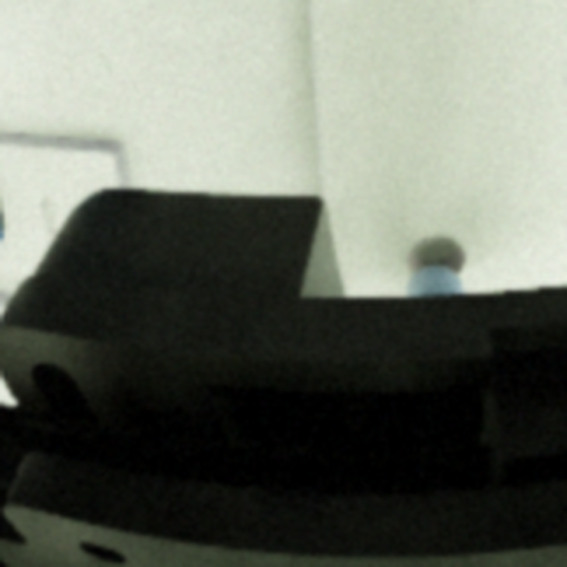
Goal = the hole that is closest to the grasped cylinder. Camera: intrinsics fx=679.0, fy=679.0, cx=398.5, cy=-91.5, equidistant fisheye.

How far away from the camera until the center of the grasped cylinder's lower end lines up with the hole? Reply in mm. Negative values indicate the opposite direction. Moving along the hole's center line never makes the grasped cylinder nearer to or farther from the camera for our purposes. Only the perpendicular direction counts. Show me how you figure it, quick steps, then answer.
Leading end at x=434, y=291, hole at x=436, y=260
Gap along the axis ≈ 14.4 mm
Pushed straight in, it lands at x=431, y=266
Its miss has a component of 4.9 px further from the camera
Scale that way ≈ 2.79 px/mm
Offset = 4.9 / 2.79 = 1.8 mm
Answer: -1.8
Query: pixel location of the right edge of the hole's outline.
x=465, y=256
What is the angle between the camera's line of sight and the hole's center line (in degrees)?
31
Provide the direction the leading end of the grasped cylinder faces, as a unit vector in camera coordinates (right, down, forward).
[0.02, 0.26, 0.96]
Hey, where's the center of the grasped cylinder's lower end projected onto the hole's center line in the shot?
x=440, y=285
